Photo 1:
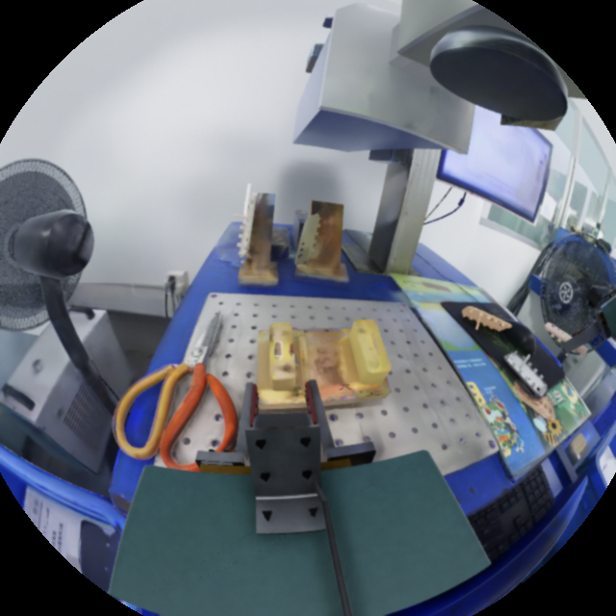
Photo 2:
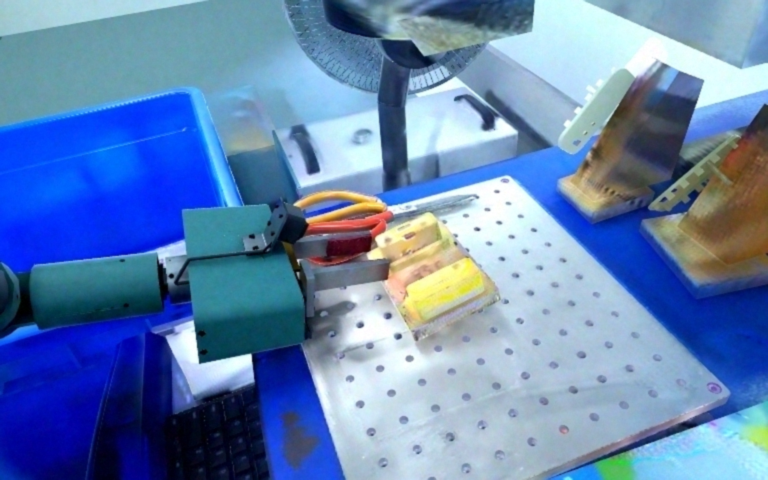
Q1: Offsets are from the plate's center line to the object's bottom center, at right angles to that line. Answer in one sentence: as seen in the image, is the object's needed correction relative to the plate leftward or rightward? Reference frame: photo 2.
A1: Its needed correction is rightward.
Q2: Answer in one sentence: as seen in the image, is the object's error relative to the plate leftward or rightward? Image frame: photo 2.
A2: Its error is leftward.
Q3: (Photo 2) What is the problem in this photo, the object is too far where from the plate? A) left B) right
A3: A
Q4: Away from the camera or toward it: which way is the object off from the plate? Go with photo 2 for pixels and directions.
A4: away
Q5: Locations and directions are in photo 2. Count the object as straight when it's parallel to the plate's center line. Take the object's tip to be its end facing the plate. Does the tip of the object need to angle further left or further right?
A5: Further left
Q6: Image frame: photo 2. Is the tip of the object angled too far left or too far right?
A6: Too far right
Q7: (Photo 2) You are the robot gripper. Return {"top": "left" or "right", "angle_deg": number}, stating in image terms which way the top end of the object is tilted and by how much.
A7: {"top": "left", "angle_deg": 12}
